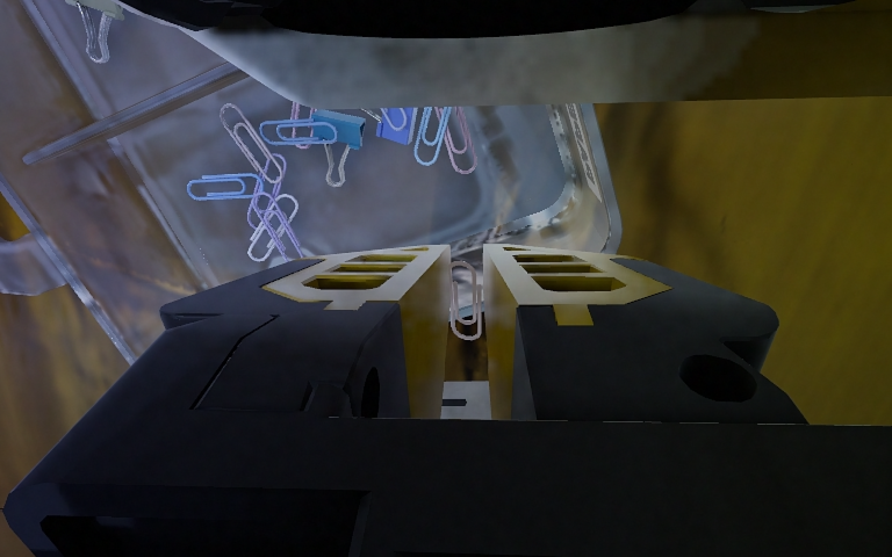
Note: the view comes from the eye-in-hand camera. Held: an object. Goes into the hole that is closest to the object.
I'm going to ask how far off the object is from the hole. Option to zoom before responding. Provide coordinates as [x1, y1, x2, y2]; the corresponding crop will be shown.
[340, 250, 530, 440]
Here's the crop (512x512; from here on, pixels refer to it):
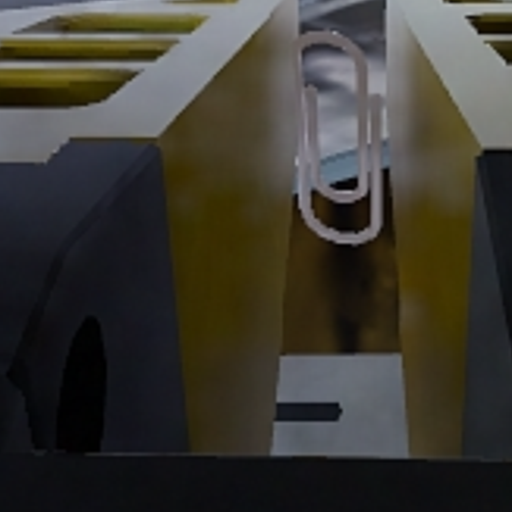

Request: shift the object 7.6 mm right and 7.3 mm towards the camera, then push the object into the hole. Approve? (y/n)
No. That move goes the wrong way. Swing the object's rear end 4 deg left and 2 deg away from the camera, pivoting on its leading end. Turn it 13 deg counterclockwise, as seen from its rear end. Shift the object 7.6 mm left and 7.3 mm towards the camera. Then slide it straight in.

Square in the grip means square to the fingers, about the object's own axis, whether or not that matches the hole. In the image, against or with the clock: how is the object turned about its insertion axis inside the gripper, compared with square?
with the clock
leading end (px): [341, 241]
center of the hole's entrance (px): [297, 411]
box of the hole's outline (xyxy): [252, 401, 342, 421]
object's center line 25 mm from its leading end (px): [335, 65]
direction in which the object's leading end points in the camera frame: [0.05, 0.69, 0.72]
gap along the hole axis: 17.0 mm
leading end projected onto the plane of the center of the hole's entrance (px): [356, 339]
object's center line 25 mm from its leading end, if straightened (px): [312, 60]
